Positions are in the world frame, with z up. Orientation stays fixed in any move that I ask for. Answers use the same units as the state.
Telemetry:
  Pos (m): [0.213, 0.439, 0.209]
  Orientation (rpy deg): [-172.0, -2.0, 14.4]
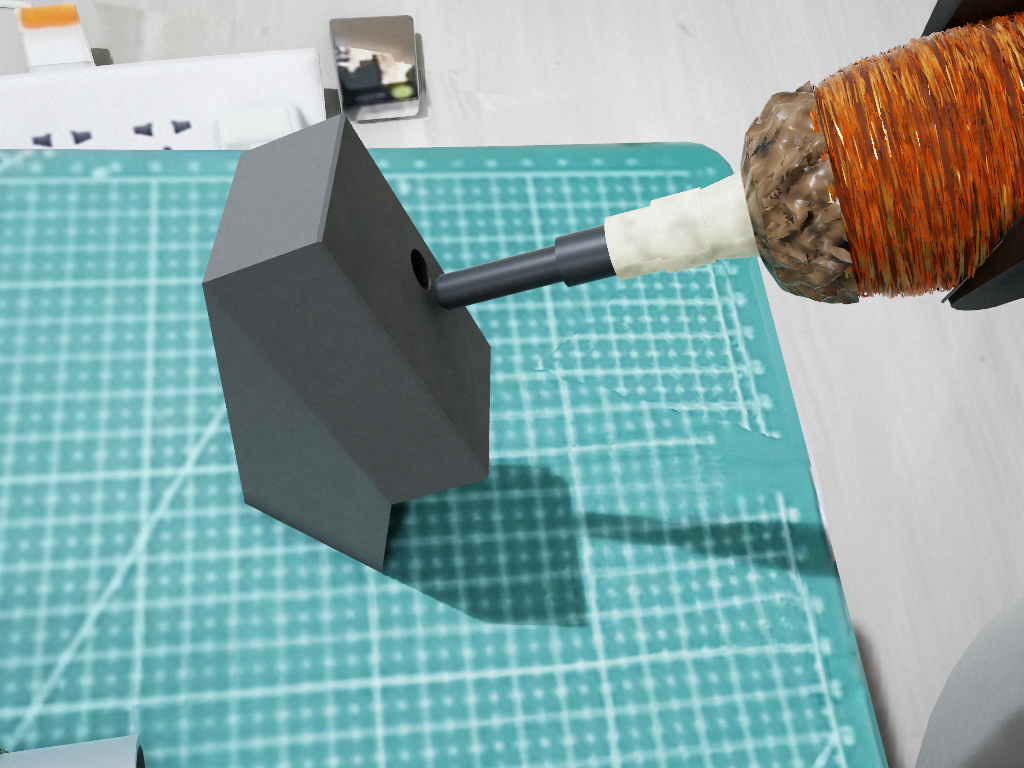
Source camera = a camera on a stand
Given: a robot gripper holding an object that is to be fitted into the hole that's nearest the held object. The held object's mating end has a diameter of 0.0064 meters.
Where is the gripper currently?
[0.213, 0.439, 0.209]
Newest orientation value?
[-172.0, -2.0, 14.4]
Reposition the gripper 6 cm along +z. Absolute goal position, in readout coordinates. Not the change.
[0.213, 0.439, 0.269]
